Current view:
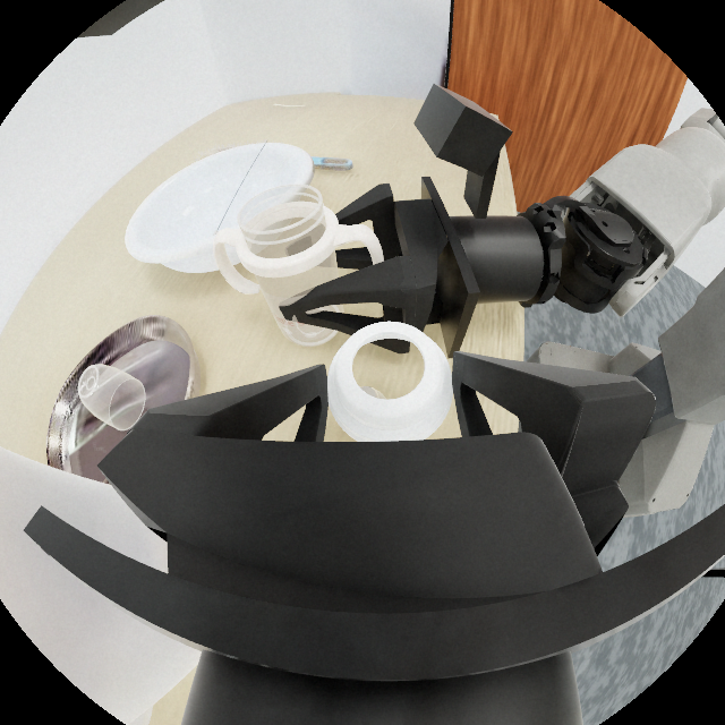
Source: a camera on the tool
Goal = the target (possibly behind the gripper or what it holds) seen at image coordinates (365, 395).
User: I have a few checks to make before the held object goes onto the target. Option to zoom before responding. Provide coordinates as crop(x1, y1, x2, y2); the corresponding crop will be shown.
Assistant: crop(270, 320, 460, 510)
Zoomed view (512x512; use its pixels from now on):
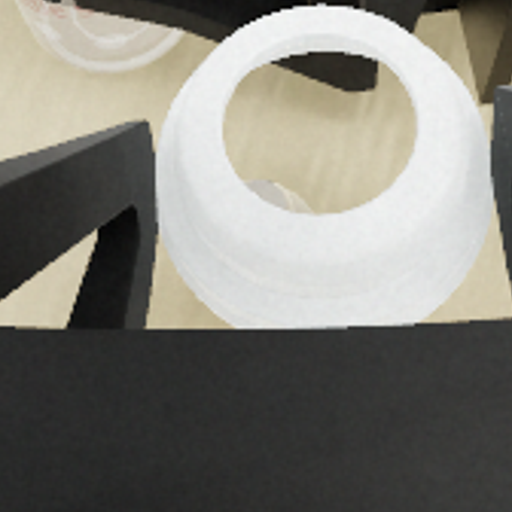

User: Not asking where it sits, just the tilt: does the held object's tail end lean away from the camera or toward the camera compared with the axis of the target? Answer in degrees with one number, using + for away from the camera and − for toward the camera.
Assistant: -2

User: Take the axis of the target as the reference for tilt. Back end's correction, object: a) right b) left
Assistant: a

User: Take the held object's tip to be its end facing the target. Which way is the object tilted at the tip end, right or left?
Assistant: Right

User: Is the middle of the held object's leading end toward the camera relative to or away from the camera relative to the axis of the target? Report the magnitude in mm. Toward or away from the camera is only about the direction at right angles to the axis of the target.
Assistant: Toward, 2 mm
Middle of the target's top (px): (258, 203)
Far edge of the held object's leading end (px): (324, 37)
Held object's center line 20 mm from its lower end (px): (320, 131)
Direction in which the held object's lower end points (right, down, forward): [0.11, 0.42, 0.90]
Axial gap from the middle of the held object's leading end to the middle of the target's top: 16 mm
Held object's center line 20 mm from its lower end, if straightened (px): (331, 127)
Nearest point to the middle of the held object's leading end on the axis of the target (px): (256, 167)
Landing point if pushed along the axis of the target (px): (318, 218)
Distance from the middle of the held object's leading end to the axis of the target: 11 mm
